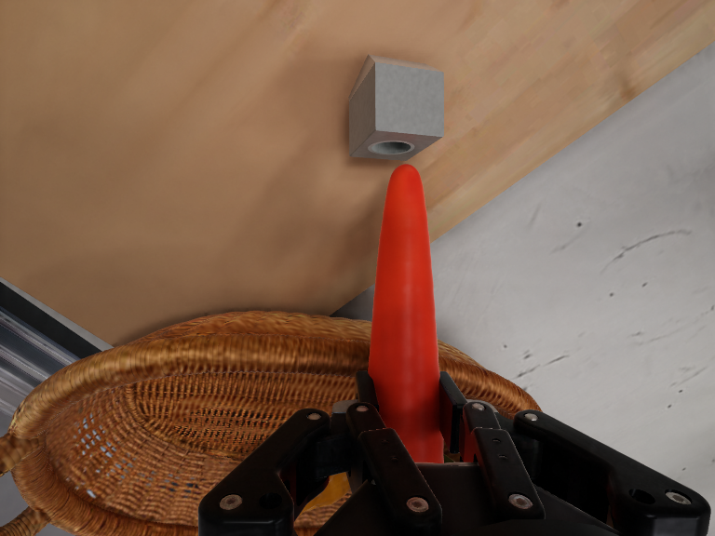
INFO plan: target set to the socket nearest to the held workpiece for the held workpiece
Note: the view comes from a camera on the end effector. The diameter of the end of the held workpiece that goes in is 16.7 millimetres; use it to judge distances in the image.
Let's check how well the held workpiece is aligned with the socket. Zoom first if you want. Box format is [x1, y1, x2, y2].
[280, 110, 490, 320]
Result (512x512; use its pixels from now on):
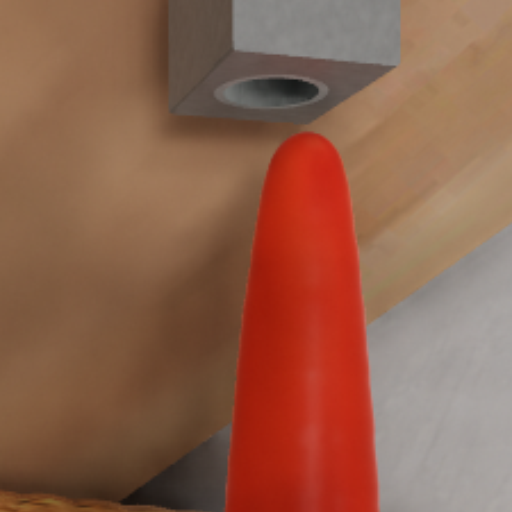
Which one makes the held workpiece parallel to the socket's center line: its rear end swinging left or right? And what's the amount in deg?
left, 0.4°
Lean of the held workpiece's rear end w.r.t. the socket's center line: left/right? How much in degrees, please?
right, 0.4°
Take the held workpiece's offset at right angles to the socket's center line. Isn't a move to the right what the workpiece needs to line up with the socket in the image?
No
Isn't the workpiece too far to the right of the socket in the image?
Yes
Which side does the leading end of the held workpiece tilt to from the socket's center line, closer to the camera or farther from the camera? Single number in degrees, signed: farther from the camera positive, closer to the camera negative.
-1.5
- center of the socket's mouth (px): (271, 93)
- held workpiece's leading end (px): (305, 132)
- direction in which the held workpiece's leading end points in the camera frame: [-0.02, -1.00, -0.02]
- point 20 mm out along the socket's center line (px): (271, 192)
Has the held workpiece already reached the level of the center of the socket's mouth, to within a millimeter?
no
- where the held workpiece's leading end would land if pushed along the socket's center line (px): (305, 90)
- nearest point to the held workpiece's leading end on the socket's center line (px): (271, 135)
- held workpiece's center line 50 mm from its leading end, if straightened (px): (307, 383)
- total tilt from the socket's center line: 1.5°
